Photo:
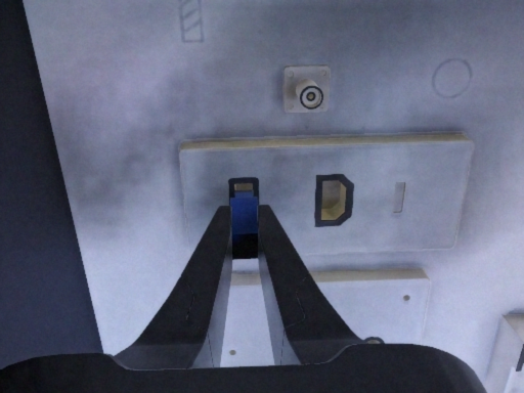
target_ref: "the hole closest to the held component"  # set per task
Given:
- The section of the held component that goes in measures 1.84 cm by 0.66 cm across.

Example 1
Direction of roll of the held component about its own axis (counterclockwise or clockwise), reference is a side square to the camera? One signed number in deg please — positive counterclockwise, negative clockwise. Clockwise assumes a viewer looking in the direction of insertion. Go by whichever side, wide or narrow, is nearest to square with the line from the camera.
+2
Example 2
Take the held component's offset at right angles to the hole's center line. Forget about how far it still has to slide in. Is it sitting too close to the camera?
Yes
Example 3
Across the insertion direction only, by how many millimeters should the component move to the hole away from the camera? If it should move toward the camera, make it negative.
+2.8 mm
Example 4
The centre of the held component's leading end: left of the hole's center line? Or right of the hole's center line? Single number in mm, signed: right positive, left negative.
+0.2
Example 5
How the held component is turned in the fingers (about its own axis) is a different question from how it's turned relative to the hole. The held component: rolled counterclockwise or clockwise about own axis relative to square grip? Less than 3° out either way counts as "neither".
neither
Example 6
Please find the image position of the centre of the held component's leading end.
(244, 211)
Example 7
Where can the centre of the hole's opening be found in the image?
(244, 205)
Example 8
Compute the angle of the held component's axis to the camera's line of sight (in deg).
27°
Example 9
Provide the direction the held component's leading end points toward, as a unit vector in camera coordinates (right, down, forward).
[-0.05, -0.42, 0.91]
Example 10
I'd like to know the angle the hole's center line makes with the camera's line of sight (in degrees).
26°
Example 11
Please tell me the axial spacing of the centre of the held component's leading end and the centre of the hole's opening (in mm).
11.9 mm
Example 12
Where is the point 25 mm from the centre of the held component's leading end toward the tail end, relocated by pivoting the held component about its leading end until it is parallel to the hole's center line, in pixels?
(244, 245)
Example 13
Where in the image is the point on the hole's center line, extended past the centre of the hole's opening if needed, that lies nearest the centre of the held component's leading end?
(244, 218)
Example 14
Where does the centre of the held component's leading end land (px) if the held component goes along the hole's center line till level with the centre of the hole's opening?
(245, 198)
